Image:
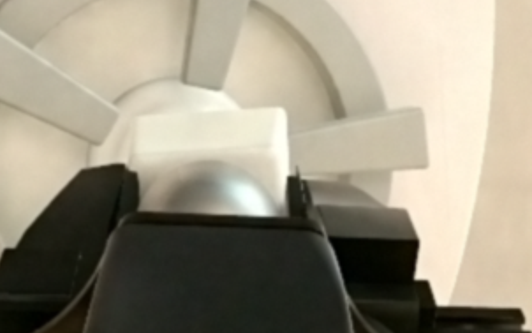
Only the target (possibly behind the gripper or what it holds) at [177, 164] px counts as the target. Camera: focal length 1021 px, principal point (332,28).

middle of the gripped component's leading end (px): (212,188)
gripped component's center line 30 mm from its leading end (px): (211,205)
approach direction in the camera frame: [-0.31, 0.02, 0.95]
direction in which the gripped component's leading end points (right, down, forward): [-0.10, 0.04, 0.99]

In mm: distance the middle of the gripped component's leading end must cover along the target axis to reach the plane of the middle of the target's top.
Unclear from nearly end-on: probably 31 to 61 mm. A side view would settle it.
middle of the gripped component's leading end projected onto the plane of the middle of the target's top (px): (177,165)

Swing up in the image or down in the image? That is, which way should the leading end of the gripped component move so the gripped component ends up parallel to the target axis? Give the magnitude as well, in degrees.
up, 1°

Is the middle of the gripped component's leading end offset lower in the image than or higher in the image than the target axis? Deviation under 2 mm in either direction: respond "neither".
neither

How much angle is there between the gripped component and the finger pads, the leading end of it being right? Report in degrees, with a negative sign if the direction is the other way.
+1

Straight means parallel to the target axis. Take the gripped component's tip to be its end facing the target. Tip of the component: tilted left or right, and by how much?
Right by 12°

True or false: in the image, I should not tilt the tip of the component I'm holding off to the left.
False

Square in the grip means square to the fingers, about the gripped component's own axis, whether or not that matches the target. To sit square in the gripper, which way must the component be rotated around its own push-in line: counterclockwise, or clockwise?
It must be rotated clockwise, by 7 degrees.
